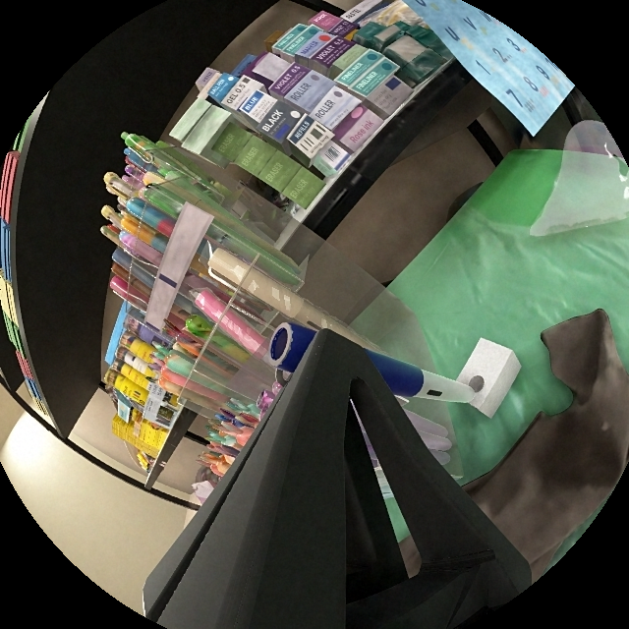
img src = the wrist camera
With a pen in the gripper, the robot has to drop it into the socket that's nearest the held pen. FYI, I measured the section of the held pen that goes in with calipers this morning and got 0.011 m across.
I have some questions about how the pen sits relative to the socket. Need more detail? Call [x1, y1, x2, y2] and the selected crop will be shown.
[440, 320, 540, 420]
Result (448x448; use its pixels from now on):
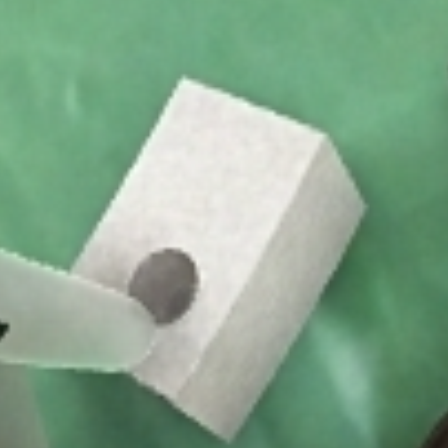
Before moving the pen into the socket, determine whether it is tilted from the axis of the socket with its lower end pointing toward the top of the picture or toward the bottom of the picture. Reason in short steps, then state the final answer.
Lower end at (129, 336)
30 mm back along its center line: (61, 320)
If it were straight, that would be at (44, 271)
The difference has a component of 47.5 px toward the bottom of the picture
At about 6.61 px/mm, that's 47.5 / 6.61 = 7.2 mm
Its back end leans asin(7.2 / 30) = 14° that way, so its lower end points toward the top of the picture
Answer: Up
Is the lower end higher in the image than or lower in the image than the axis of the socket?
Lower
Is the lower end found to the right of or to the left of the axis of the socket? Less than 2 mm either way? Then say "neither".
Left
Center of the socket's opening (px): (162, 287)
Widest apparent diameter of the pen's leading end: 63 px
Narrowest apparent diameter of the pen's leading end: 54 px
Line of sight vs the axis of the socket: 29°
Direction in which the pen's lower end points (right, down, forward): [0.79, 0.33, 0.51]
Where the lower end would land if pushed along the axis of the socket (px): (136, 341)
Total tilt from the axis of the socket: 14°
